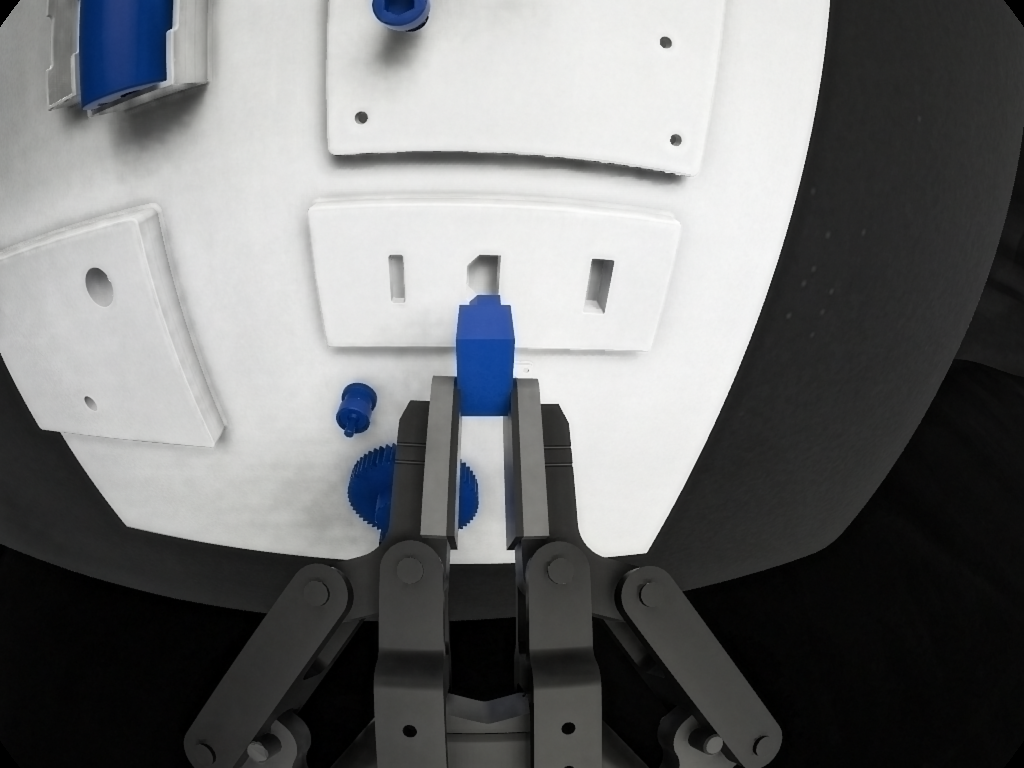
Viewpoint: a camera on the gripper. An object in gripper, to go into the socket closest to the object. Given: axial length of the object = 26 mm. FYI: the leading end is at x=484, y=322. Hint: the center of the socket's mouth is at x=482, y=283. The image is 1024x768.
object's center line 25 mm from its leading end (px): x=485, y=376
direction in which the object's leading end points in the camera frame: [-0.06, -0.60, 0.80]
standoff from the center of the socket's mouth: 22.8 mm
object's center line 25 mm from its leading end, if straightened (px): x=487, y=377
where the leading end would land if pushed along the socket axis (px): x=482, y=287
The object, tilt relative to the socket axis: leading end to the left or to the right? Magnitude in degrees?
right, 1°
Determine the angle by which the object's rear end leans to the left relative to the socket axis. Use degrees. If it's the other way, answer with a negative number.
1
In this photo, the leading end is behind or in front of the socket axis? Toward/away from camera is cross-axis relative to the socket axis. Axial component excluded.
behind
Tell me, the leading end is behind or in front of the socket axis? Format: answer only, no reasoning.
behind
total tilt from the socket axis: 1°
